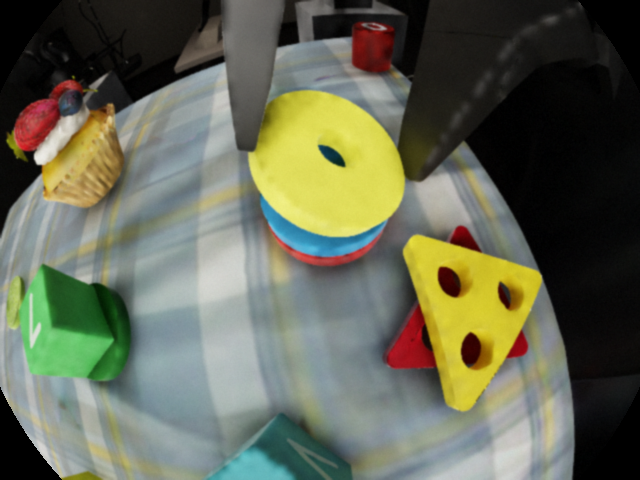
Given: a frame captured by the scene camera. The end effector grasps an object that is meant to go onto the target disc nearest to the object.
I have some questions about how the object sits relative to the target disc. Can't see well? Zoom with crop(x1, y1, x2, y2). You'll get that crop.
crop(220, 50, 460, 290)
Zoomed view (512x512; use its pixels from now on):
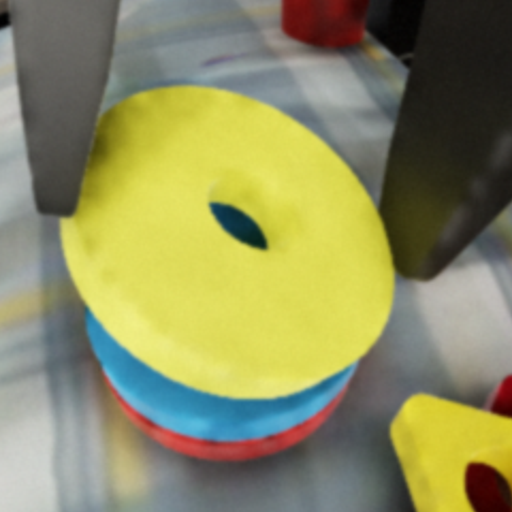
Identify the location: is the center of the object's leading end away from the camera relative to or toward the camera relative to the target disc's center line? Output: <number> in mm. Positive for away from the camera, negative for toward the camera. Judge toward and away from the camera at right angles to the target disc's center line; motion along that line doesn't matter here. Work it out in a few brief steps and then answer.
Bottom at [227, 240], target disc at [227, 285]
Gap along the axis ≈ 10.8 mm
Pushed straight on, it lands at [229, 289]
Its miss has a component of 3.6 px toward the camera
Scale that way ≈ 5.3 px/mm
Offset = 3.6 / 5.3 = 0.7 mm
Answer: -0.7
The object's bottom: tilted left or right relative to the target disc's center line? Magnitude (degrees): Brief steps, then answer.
Bottom at [227, 240]
10 mm back along its center line: [263, 196]
If it were straight, that would be at [224, 184]
The difference has a component of 37.8 px right
At about 8.54 px/mm, that's 37.8 / 8.54 = 4.4 mm
Its rear end leans asin(4.4 / 10) = 26° that way, so its bottom points left
Answer: Left, 26°
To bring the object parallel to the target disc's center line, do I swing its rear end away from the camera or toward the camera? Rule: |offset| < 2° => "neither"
Away
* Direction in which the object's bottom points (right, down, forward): [-0.40, 0.27, 0.88]
